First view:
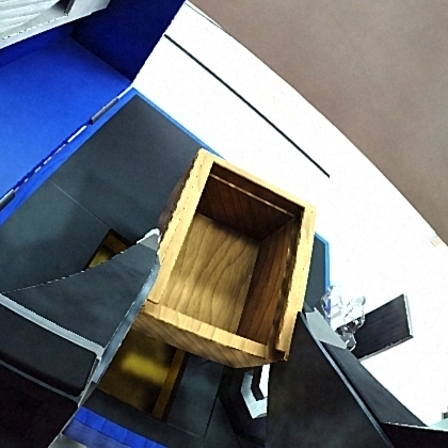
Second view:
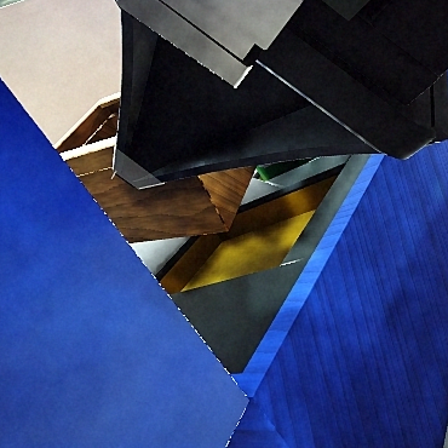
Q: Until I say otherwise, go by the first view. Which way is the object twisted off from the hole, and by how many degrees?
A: Counterclockwise, 5.6°
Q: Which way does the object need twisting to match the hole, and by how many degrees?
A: Clockwise, 5.6°
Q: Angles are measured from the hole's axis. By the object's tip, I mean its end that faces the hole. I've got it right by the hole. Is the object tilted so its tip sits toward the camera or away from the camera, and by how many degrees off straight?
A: Tip away from the camera, 18.6°
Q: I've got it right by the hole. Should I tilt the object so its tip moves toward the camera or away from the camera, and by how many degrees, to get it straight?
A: Tip toward the camera, 18.6°
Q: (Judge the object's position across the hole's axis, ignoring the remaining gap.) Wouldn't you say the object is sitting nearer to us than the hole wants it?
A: No
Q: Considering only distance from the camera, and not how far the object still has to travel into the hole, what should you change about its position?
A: Move it closer to the camera
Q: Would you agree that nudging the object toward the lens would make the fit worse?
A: No
